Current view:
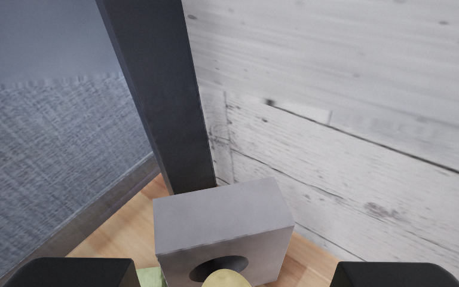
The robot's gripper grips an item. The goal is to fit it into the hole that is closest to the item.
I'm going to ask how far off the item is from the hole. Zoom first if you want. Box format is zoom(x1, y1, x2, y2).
zoom(150, 167, 270, 287)
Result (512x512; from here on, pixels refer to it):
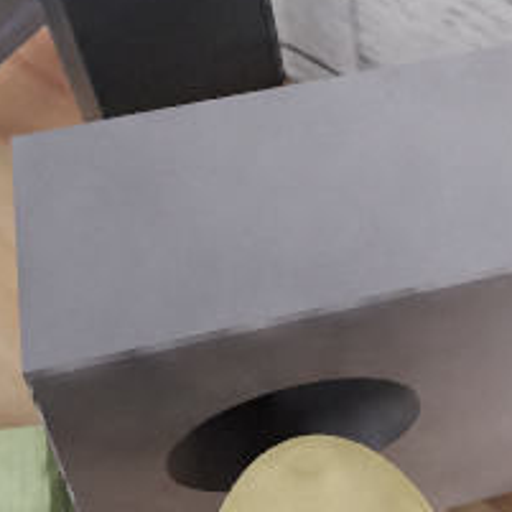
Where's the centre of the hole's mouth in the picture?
[295, 438]
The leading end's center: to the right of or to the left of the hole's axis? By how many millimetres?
0.0 mm
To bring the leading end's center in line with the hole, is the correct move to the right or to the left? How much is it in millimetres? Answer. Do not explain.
0.0 mm
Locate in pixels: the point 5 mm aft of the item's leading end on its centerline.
[305, 482]
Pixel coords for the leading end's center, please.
[297, 445]
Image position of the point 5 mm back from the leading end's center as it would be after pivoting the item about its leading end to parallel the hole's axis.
[305, 483]
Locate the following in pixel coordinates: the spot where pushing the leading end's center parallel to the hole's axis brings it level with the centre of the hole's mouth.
[293, 427]
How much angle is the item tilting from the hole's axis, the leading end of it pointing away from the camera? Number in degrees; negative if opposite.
3
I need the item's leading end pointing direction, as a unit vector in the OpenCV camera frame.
[-0.24, -0.63, 0.74]
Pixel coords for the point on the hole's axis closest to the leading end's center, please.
[299, 456]
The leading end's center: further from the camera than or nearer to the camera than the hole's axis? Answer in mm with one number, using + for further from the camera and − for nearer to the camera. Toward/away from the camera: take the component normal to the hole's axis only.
-4.0
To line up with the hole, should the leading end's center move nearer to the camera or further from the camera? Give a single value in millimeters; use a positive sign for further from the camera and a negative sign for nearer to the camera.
4.0
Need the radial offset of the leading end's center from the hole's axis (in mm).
4.0
